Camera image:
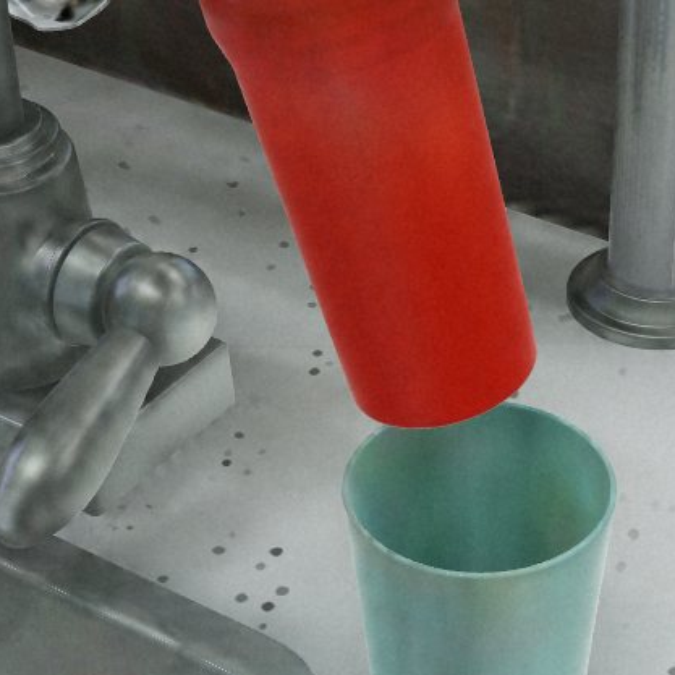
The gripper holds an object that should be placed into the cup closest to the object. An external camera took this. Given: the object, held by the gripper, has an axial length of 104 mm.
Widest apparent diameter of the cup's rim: 260 px
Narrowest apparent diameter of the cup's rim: 168 px
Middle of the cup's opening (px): (479, 483)
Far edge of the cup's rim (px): (478, 402)

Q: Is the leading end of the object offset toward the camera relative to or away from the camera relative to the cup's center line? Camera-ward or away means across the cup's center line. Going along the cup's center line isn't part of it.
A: Toward

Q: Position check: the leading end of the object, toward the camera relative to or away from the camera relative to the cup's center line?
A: Toward
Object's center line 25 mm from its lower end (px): (408, 246)

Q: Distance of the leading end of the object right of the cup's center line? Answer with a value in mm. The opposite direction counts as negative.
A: -5.6

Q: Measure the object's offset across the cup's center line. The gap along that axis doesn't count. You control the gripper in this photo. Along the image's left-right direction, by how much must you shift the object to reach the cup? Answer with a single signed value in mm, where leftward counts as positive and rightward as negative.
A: -5.6 mm

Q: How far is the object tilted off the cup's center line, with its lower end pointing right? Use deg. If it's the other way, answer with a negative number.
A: 14
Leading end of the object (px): (446, 376)

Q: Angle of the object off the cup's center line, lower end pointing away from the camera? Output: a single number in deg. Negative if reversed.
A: -4

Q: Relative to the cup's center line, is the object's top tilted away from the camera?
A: Yes
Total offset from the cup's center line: 9.3 mm
